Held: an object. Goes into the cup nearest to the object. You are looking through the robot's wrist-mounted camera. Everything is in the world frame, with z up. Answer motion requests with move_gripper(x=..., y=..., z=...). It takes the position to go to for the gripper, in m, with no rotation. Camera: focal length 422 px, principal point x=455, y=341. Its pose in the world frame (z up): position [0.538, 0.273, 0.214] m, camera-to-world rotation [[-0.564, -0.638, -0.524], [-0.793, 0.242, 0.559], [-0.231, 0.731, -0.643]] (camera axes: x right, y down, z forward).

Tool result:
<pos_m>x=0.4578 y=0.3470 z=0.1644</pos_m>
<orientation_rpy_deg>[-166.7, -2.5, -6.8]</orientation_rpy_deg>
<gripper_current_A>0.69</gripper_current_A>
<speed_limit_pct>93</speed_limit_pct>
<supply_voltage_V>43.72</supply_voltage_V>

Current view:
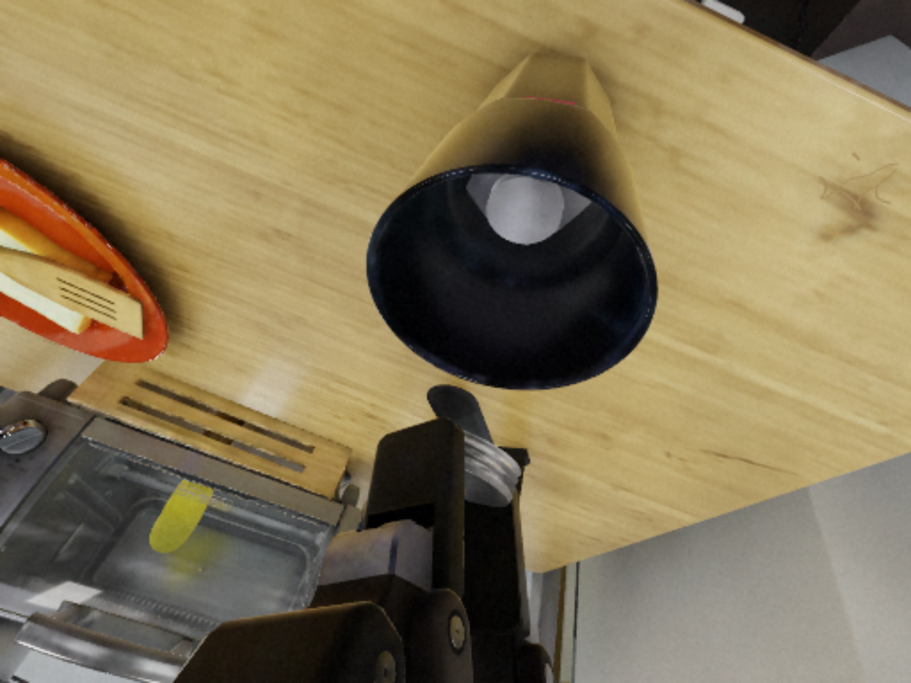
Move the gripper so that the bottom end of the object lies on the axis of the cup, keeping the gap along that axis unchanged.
move_gripper(x=0.4786, y=0.3299, z=0.1644)
